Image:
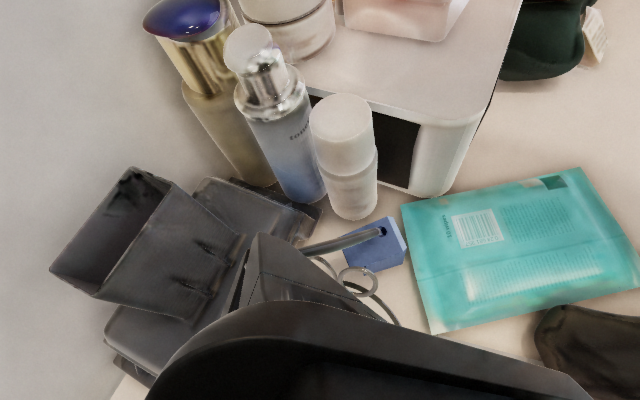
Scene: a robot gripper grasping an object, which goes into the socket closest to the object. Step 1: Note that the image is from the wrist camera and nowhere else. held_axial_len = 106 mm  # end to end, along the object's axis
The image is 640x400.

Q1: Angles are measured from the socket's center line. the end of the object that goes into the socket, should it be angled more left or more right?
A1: left

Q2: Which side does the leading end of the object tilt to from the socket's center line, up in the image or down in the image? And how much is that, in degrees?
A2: 4° up
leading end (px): (376, 231)
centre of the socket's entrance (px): (381, 231)
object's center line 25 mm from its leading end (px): (359, 236)
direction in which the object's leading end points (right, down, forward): [0.49, -0.01, 0.87]
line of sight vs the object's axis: 20°
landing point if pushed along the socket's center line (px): (378, 231)
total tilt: 12°
